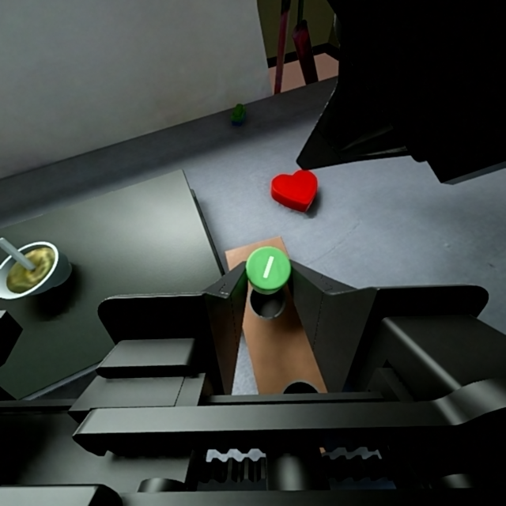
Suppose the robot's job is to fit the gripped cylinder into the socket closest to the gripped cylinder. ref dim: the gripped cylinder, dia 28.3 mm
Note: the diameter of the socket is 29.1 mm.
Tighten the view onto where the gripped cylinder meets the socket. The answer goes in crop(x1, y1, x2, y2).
crop(200, 220, 330, 350)
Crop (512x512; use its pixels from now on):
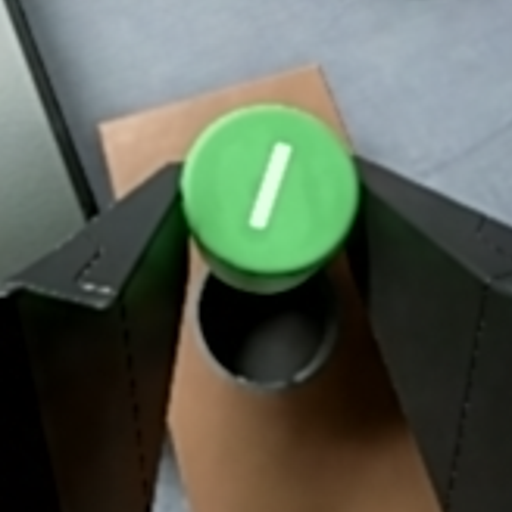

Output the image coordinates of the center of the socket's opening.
[267, 310]

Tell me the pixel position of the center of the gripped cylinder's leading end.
[261, 222]

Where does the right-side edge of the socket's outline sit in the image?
[338, 310]

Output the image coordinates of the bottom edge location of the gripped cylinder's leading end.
[263, 294]

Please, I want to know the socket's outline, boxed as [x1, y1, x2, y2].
[197, 240, 338, 386]

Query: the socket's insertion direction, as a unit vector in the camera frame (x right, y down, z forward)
[0.03, 0.37, 0.93]

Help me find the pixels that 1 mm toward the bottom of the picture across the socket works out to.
5.0

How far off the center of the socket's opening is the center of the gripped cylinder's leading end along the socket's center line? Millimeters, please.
Unclear from nearly end-on: about 0 to 11 mm. A side view would settle it.

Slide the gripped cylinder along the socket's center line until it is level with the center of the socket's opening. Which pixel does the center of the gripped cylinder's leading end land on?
[259, 231]

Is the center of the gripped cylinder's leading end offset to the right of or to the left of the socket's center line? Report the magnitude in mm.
left, 1 mm

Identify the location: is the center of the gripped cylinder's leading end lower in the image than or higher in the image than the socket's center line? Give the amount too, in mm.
higher, 17 mm
